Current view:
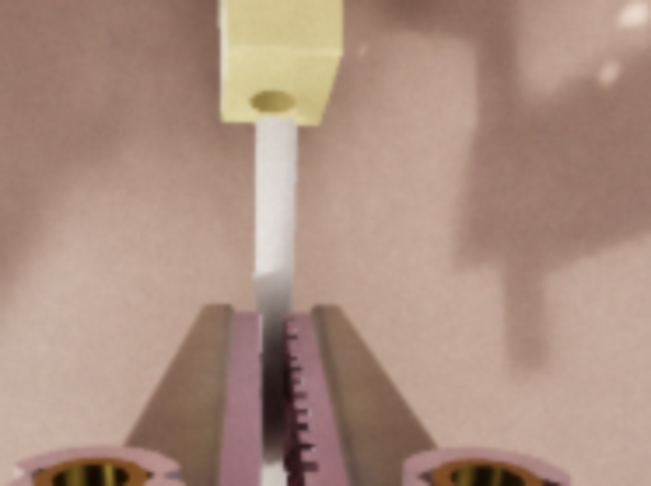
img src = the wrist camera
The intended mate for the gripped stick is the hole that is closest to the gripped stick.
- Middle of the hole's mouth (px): (273, 102)
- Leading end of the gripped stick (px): (276, 121)
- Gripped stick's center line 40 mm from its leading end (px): (271, 456)
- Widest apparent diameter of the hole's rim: 47 px
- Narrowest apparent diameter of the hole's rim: 23 px
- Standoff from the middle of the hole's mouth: 4 mm
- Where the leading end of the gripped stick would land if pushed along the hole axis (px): (275, 90)

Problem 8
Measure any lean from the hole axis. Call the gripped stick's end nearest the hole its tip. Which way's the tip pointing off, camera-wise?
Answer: Toward the camera.

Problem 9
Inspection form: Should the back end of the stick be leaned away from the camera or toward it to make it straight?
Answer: The back end should be leaned 13.2° toward the camera.

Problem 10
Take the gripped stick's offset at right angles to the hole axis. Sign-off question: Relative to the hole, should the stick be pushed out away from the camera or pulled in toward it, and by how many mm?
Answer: Out away from the camera, 3 mm

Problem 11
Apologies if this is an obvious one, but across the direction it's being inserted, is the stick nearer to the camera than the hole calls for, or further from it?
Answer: nearer
